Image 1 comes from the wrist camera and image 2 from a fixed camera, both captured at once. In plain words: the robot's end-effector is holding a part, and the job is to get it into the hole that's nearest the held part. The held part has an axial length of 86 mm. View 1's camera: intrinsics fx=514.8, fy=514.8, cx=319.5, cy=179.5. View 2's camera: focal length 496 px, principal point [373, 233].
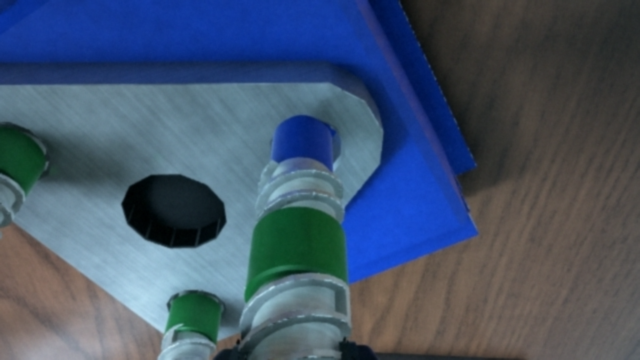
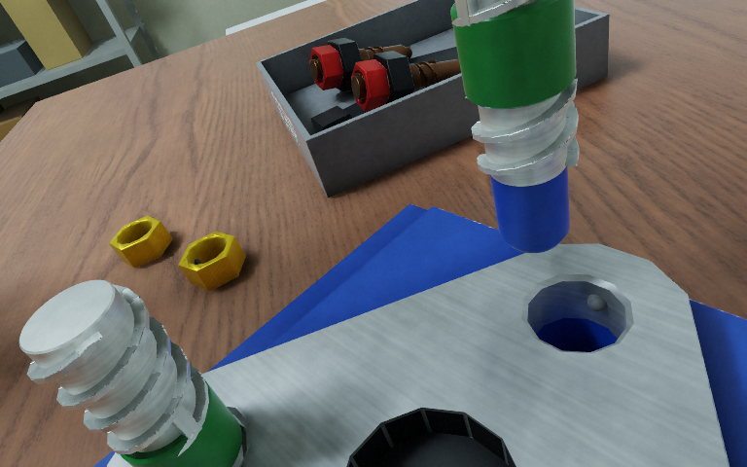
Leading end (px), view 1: [302, 134]
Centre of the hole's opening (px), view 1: [307, 149]
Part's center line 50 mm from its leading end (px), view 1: [297, 280]
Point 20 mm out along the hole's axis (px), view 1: [308, 191]
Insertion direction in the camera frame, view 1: [-0.03, -0.63, 0.77]
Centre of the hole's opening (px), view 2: [575, 310]
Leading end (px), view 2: [534, 234]
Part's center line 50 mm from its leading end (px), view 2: [512, 22]
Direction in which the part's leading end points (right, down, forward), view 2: [0.28, 0.74, 0.62]
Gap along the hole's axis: 13 mm
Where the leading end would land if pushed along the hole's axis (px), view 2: [537, 273]
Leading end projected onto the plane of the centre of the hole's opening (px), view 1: [302, 109]

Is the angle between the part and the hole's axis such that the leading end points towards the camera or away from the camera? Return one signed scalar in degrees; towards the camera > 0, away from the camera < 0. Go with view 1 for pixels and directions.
1

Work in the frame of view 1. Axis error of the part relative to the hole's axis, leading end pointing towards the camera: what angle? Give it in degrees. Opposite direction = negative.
1

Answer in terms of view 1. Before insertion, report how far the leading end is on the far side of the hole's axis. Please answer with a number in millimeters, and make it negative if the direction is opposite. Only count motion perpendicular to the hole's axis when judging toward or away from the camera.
-14

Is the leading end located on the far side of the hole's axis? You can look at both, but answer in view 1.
No

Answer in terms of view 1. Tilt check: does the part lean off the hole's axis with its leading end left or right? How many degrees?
Right, 1 deg

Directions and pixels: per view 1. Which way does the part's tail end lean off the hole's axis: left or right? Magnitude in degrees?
Left, 1 deg

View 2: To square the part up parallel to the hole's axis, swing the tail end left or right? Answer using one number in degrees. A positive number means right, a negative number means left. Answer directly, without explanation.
1
